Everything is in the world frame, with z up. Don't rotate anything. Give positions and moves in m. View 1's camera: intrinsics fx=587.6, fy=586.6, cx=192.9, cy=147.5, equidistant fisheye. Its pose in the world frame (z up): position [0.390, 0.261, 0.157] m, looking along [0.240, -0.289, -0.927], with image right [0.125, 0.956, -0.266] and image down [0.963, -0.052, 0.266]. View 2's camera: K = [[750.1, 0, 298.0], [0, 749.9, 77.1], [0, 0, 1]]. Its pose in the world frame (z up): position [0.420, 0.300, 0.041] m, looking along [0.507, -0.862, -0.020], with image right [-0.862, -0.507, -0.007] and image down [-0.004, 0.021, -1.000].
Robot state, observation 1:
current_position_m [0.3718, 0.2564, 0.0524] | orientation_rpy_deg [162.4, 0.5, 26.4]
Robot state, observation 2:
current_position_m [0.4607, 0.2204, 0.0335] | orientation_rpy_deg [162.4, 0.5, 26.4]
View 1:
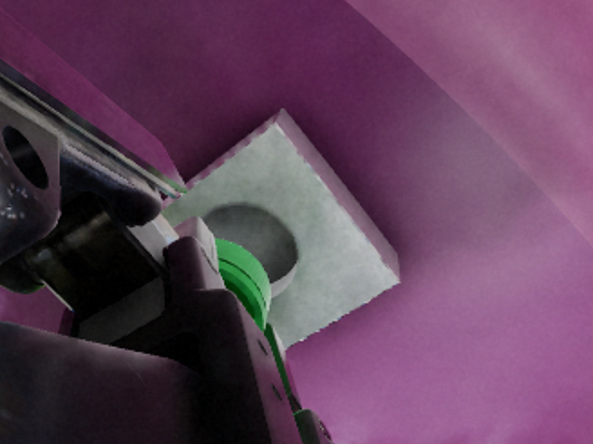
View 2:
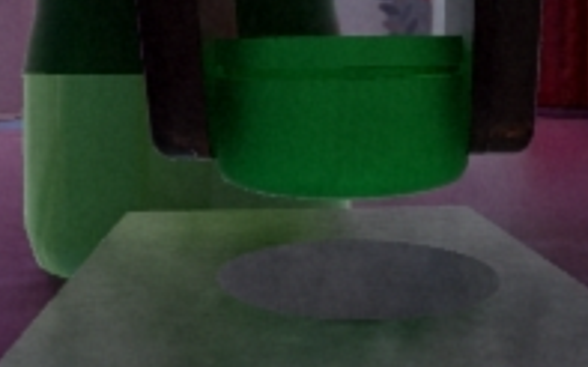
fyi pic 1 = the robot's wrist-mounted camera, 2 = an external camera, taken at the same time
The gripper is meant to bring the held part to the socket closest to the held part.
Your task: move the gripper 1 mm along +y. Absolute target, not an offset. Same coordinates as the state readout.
[0.4607, 0.2214, 0.0335]

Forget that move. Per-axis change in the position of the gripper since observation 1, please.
[0.0889, -0.0360, -0.0189]

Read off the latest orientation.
[162.4, 0.5, 26.4]
